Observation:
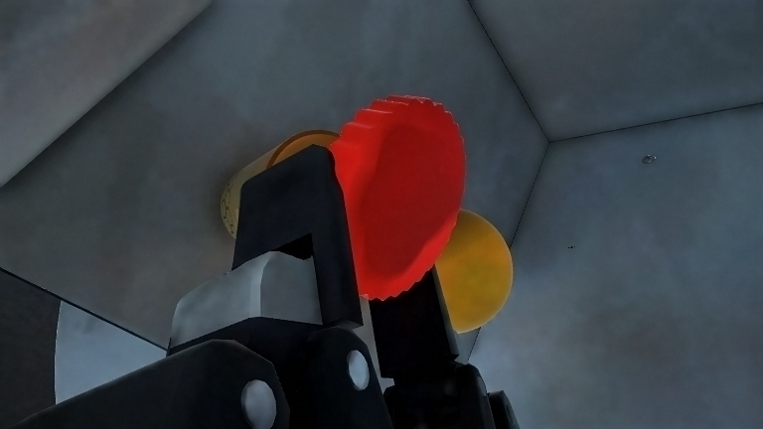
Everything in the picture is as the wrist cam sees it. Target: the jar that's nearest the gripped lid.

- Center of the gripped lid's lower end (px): [388, 197]
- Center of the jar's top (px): [328, 198]
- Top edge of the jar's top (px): [319, 129]
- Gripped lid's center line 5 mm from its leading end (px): [403, 202]
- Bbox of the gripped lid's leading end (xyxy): [310, 95, 444, 289]
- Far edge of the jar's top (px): [381, 192]
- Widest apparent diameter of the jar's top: 139 px
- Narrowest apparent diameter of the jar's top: 118 px
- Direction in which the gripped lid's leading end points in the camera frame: [-0.74, -0.27, 0.62]
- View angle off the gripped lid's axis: 52°
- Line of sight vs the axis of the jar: 32°
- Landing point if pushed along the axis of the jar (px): [322, 204]
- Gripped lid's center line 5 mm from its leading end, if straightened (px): [402, 195]

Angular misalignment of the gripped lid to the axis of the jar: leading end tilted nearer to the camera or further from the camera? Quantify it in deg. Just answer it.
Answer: Nearer, 8°

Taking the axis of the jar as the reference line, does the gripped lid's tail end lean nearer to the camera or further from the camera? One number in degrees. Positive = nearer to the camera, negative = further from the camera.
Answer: -8

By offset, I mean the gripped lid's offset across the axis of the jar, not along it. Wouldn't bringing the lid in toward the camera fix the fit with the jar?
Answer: No

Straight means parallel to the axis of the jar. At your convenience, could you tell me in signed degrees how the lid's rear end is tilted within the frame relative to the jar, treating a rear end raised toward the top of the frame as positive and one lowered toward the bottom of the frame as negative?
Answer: -19°

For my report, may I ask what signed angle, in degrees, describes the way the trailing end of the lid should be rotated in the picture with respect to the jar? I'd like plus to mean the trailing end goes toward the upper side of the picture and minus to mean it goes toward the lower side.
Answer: +19°
